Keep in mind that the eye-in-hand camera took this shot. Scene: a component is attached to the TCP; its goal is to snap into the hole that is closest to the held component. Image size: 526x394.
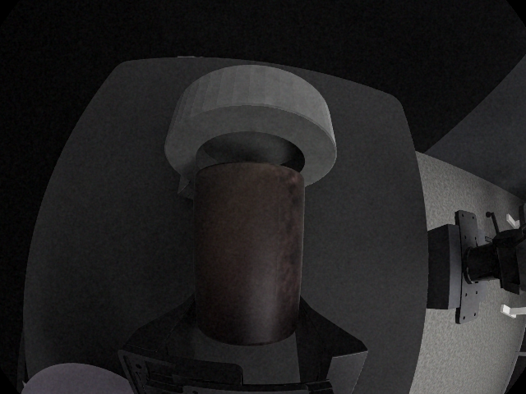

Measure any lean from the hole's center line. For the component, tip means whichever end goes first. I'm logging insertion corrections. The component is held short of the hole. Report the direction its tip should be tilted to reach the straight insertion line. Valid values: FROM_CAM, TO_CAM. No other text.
FROM_CAM
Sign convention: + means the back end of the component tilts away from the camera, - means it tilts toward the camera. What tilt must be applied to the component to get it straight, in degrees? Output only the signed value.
-7
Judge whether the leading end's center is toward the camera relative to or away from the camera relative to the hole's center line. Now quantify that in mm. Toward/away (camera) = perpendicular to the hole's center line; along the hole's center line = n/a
Away, 3.4 mm
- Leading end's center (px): [249, 181]
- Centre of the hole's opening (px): [250, 164]
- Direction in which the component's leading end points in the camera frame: [0.01, -0.97, 0.22]
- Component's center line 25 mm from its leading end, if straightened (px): [248, 213]
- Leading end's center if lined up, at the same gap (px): [249, 179]
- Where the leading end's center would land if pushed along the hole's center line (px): [250, 166]
